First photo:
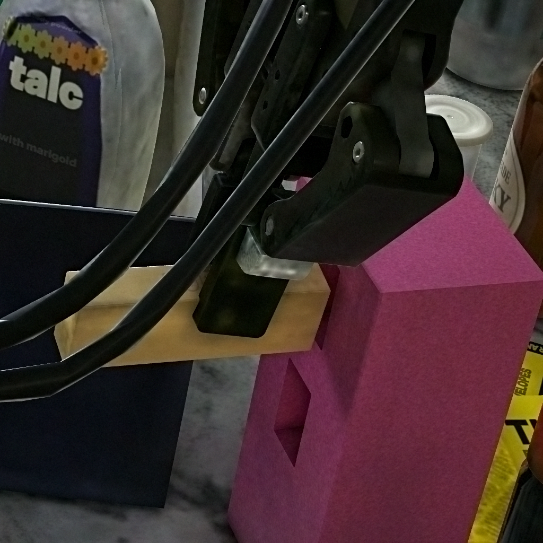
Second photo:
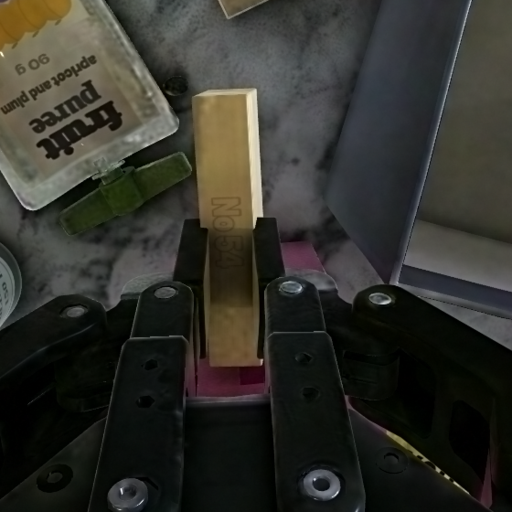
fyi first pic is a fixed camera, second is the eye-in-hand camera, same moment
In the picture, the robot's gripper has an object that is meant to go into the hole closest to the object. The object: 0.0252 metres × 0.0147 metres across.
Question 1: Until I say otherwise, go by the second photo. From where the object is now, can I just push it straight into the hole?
Not yet. Twist the object 9 deg counterclockwise, as seen from its back end. Move the object 8.0 mm right and 2.7 mm away from the camera. Then guide it straight in.
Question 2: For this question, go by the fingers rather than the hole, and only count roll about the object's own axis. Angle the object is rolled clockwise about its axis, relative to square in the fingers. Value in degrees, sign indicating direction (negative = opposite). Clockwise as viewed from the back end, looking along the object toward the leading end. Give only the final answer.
8
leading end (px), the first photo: (313, 303)
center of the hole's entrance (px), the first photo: (319, 292)
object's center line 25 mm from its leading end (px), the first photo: (233, 309)
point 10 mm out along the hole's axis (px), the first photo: (288, 295)
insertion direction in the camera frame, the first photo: [0.92, -0.07, 0.38]
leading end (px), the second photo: (241, 346)
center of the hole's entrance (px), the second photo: (268, 357)
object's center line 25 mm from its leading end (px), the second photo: (236, 266)
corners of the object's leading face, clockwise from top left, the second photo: (222, 329), (269, 328), (262, 366), (209, 367)
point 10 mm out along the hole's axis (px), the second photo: (266, 326)
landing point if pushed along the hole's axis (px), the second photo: (242, 364)
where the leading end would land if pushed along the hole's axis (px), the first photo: (330, 302)
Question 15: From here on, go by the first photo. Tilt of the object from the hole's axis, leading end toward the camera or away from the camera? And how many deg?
0 deg
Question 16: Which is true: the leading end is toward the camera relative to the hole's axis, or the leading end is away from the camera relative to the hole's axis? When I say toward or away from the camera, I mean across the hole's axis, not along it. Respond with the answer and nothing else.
toward
